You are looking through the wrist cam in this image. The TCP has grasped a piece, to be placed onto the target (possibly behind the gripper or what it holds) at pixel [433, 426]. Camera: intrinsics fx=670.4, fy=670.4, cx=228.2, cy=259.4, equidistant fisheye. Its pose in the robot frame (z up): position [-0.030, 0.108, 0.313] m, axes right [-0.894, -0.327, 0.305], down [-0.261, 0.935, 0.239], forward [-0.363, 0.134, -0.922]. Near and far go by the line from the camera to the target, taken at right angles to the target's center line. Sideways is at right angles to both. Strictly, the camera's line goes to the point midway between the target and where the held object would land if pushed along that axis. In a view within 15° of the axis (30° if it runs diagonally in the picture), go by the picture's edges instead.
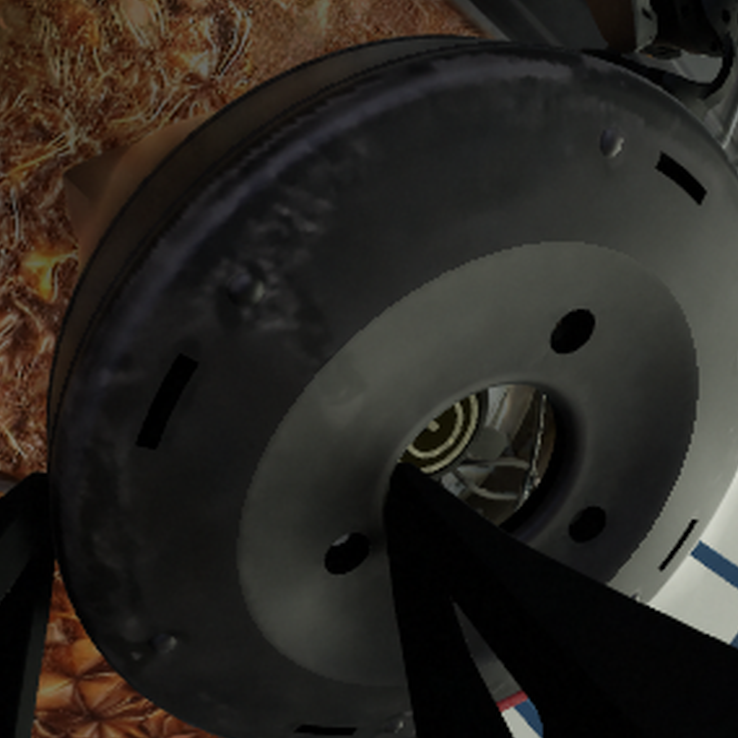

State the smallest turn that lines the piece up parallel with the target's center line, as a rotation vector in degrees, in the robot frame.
[4, -7, 0]

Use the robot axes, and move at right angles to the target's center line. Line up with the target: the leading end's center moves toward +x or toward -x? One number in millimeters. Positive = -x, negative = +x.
+13

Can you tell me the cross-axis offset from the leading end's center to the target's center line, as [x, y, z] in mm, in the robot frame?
[-13.2, 5.2, 0.0]

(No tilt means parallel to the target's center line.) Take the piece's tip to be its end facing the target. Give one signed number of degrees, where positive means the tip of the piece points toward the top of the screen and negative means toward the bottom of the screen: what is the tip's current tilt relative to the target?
7

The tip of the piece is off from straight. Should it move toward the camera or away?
toward

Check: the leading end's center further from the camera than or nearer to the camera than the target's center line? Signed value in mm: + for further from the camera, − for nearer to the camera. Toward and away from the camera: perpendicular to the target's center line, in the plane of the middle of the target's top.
-14

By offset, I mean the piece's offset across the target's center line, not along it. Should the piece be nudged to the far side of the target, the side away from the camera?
Yes
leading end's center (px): (432, 424)
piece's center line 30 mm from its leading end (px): (504, 506)
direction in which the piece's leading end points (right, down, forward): [-0.17, -0.28, 0.95]
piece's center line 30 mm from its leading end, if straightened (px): (524, 496)
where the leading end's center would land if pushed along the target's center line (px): (400, 398)
